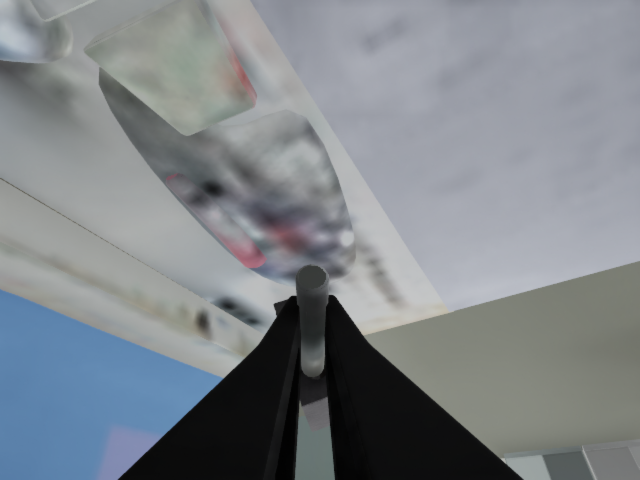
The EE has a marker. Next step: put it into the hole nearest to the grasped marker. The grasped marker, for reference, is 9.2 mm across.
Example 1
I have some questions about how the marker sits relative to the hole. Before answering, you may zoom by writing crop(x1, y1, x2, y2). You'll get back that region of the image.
crop(260, 300, 360, 400)
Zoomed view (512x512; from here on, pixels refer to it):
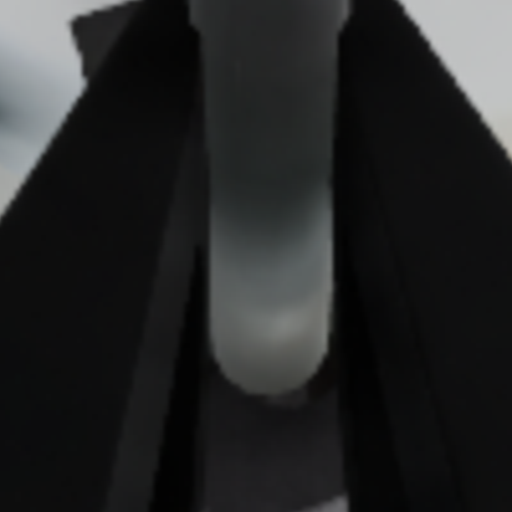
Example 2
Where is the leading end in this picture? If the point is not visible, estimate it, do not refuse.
(269, 341)
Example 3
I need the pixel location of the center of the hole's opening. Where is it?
(289, 341)
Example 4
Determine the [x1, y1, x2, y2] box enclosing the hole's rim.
[225, 277, 353, 407]
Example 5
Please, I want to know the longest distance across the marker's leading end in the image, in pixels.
116 px
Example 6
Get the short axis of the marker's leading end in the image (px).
113 px
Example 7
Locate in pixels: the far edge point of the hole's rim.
(275, 279)
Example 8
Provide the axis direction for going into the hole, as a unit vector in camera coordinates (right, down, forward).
[0.07, 0.64, 0.77]
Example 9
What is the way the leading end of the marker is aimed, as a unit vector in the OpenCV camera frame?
[-0.01, 0.64, 0.77]
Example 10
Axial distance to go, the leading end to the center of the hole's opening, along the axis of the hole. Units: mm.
0.6 mm
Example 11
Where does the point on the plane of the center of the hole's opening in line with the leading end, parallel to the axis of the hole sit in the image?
(270, 343)
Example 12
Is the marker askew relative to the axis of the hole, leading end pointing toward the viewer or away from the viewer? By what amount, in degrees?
Away, 2°
